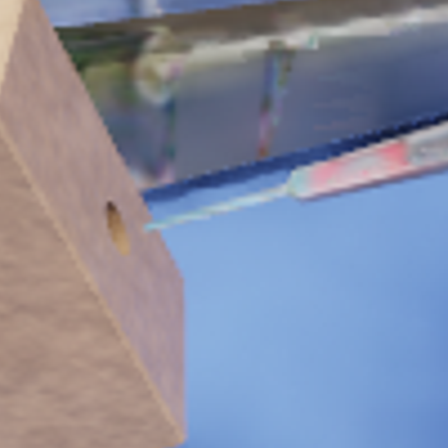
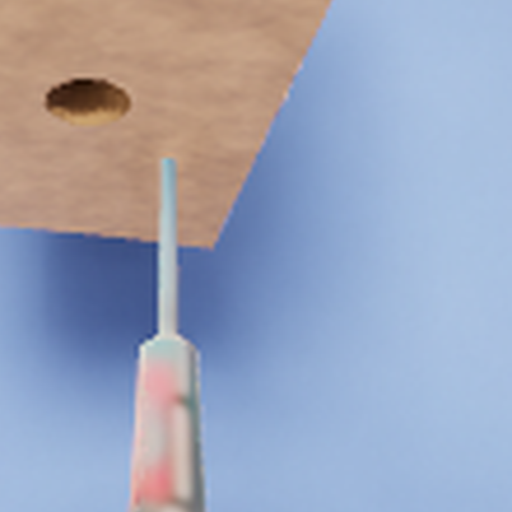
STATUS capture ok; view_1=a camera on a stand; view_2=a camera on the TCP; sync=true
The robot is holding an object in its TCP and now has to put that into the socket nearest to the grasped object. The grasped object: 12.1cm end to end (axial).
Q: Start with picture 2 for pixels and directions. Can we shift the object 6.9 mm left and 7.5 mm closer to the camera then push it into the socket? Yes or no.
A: No. Tilt the object's rear end 5° closer to the camera, pivoting on its leading end. Then make that move, and slide it straight in.
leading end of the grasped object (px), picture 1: (146, 227)
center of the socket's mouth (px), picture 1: (117, 228)
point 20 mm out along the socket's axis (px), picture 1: (280, 174)
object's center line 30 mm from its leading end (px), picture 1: (377, 166)
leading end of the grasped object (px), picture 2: (168, 161)
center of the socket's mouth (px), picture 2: (87, 102)
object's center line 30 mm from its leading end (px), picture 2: (168, 465)
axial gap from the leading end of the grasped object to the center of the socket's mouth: 0.8 mm
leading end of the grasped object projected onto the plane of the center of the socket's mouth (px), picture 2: (168, 154)
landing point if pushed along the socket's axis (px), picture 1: (140, 229)
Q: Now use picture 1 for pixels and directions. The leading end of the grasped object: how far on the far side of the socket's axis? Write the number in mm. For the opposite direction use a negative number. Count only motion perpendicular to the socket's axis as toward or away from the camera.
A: 10.1
